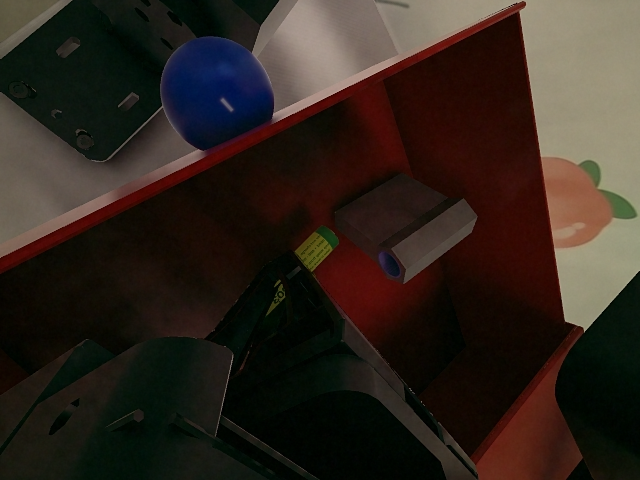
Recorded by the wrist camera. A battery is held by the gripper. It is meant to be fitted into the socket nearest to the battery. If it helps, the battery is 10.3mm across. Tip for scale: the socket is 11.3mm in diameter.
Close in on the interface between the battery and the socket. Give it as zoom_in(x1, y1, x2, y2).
zoom_in(250, 160, 410, 320)
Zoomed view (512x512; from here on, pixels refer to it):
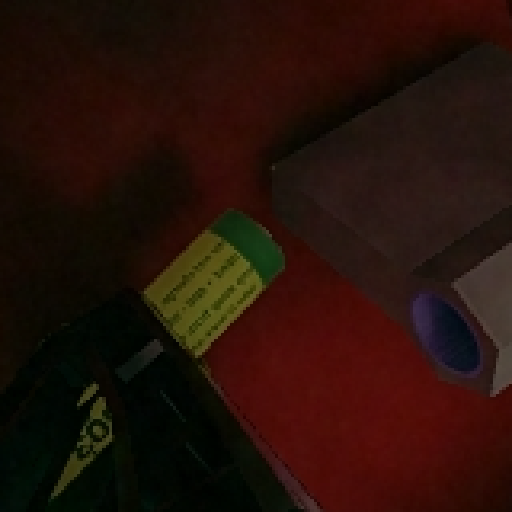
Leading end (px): (262, 230)
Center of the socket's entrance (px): (445, 334)
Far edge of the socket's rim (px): (424, 343)
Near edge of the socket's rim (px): (467, 324)
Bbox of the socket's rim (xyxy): [412, 294, 479, 373]
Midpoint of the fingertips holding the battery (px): (129, 356)
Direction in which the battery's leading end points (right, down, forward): [0.68, -0.69, 0.22]
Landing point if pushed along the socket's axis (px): (331, 189)
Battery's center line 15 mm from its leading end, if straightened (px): (165, 290)
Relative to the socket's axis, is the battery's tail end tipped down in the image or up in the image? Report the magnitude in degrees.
Down, 13°
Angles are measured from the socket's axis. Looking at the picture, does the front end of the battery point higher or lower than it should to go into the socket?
higher
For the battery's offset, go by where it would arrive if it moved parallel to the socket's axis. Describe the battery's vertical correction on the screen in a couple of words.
Move it down
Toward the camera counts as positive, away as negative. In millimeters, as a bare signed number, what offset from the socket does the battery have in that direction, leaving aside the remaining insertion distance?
-3.3
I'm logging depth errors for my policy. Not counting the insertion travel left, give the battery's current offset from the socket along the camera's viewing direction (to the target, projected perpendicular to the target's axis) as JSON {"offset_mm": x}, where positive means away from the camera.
{"offset_mm": 3.3}
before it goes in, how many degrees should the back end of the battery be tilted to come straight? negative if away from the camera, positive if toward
+10°
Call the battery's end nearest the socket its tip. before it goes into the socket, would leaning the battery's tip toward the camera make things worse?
yes
